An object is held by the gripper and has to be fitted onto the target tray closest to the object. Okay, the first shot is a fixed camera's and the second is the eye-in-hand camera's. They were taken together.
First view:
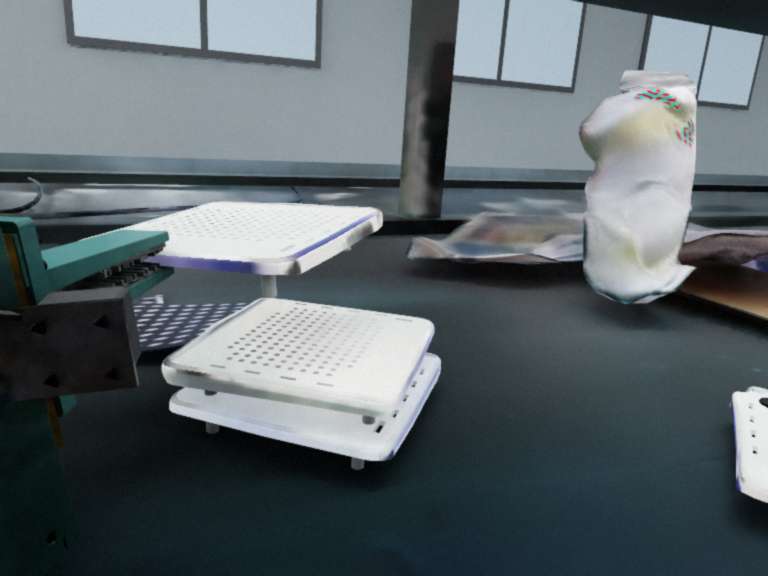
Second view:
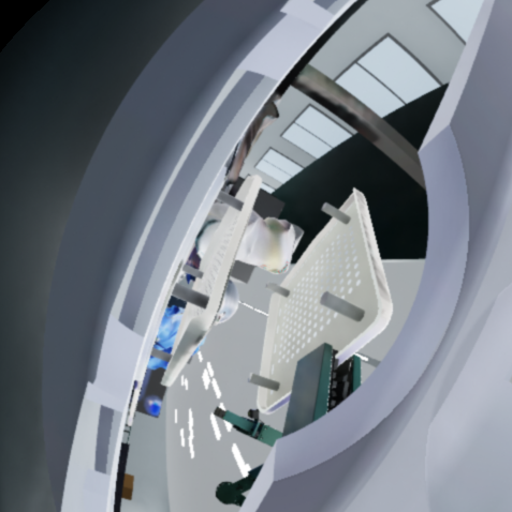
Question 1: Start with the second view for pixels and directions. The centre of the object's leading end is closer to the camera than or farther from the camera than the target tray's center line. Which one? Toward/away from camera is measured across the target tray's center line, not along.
Closer
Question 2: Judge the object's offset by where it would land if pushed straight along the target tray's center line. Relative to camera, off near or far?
Near
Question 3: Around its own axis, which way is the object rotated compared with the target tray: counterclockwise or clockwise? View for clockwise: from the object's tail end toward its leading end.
Clockwise
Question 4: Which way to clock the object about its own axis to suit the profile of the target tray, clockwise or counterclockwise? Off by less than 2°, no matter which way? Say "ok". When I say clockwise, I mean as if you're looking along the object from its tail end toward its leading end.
Counterclockwise
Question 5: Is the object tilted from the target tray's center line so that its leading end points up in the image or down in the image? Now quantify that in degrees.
0°
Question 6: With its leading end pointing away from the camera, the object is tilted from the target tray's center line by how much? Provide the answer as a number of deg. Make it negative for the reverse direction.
+5
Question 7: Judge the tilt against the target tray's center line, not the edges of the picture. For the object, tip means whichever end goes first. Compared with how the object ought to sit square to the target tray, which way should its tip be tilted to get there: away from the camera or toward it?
Toward it
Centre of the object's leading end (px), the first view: [244, 263]
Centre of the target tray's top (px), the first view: [312, 337]
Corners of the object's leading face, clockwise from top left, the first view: [116, 282], [225, 239], [352, 248], [272, 299]
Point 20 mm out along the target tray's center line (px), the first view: [313, 302]
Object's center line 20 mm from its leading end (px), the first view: [240, 226]
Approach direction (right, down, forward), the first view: [-0.06, 0.96, 0.28]
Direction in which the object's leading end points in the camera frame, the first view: [0.02, 0.95, 0.32]
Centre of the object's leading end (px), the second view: [286, 289]
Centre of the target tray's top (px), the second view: [209, 284]
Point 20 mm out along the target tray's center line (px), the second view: [236, 296]
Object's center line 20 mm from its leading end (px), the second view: [314, 302]
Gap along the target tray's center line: 39.2 mm
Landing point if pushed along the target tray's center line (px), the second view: [227, 261]
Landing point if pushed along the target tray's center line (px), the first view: [245, 333]
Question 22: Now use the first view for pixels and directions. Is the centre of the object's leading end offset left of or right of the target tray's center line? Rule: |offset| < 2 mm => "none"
Left
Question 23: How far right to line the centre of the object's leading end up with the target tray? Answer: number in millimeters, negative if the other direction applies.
+36.5
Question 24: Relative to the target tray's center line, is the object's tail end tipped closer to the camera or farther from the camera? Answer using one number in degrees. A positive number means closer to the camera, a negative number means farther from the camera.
+1
